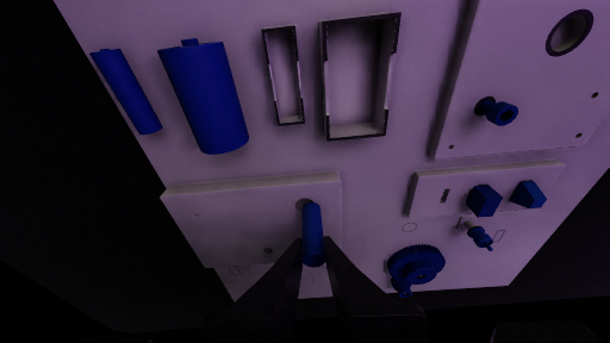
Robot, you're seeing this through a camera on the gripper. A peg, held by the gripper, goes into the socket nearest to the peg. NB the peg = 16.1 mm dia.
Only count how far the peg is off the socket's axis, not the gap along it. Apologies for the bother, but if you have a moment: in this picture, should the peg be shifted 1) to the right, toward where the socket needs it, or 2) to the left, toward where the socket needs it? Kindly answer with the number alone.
2
